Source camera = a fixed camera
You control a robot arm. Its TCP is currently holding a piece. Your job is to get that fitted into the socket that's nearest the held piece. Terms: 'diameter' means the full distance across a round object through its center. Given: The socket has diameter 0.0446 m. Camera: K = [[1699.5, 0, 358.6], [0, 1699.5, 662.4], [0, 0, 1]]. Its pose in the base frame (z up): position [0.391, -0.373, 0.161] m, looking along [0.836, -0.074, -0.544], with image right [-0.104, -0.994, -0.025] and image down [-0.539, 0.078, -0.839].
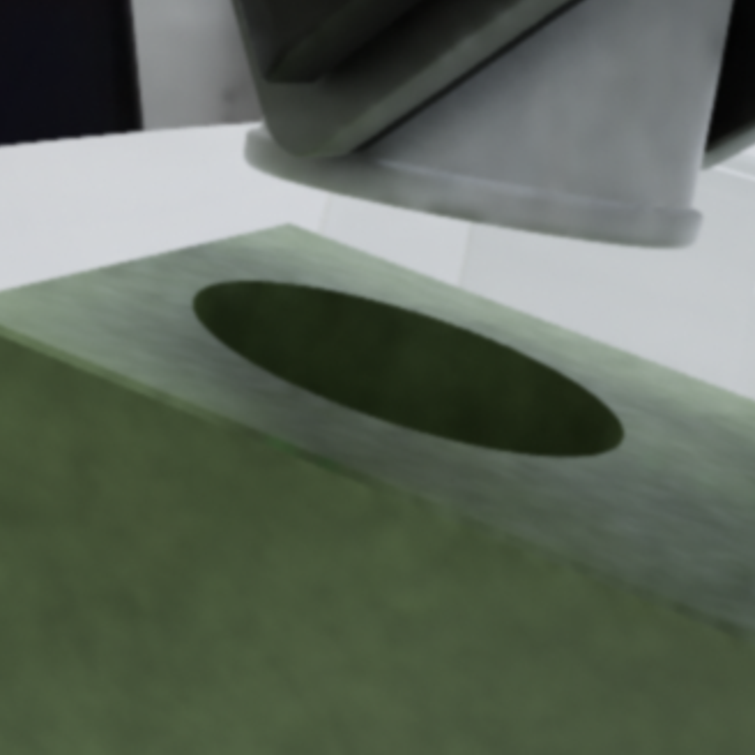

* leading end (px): [467, 208]
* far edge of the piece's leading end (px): [473, 194]
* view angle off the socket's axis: 76 deg
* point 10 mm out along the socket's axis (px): [441, 265]
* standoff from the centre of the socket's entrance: 16 mm
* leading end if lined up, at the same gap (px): [460, 206]
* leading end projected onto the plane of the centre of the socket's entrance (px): [417, 364]
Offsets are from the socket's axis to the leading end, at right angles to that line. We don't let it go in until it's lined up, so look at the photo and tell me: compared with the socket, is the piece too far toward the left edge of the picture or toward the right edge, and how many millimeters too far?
Toward the right edge, 1 mm
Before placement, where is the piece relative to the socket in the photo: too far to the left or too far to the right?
It's too far to the right.
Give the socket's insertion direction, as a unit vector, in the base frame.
[-0.09, 0.32, -0.94]
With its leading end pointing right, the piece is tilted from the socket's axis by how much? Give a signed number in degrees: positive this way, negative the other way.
6
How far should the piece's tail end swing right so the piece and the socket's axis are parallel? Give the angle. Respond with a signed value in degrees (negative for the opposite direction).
6
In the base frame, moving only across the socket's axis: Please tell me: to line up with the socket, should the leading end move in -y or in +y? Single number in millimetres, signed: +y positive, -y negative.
1
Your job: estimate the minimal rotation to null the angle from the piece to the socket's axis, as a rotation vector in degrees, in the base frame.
[5, -6, -2]
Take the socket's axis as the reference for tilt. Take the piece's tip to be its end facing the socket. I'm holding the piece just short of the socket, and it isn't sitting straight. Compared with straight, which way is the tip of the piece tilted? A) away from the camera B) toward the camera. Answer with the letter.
B
